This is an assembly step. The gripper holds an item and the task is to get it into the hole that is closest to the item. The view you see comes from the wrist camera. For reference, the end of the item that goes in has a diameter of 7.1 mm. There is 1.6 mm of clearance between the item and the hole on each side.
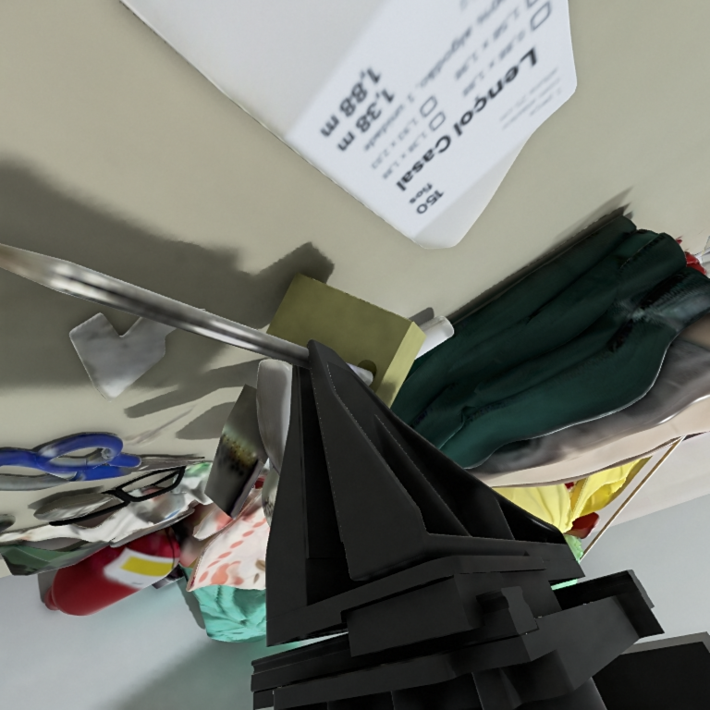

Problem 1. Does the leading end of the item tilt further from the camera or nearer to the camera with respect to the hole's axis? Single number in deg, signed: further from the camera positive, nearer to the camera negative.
-19
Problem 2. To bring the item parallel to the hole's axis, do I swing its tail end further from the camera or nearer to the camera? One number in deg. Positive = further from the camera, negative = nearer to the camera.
-19
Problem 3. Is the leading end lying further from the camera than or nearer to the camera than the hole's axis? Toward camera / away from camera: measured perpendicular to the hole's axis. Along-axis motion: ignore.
nearer
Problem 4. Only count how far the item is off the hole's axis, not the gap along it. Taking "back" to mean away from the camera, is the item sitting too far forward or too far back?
too far forward
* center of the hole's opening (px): [366, 370]
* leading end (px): [366, 378]
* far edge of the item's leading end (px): [361, 376]
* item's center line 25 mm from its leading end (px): [325, 365]
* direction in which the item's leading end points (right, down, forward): [0.67, 0.26, 0.70]
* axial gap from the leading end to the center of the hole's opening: 2.7 mm
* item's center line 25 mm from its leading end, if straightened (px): [341, 370]
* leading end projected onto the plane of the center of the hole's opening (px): [369, 379]
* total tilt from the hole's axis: 19°
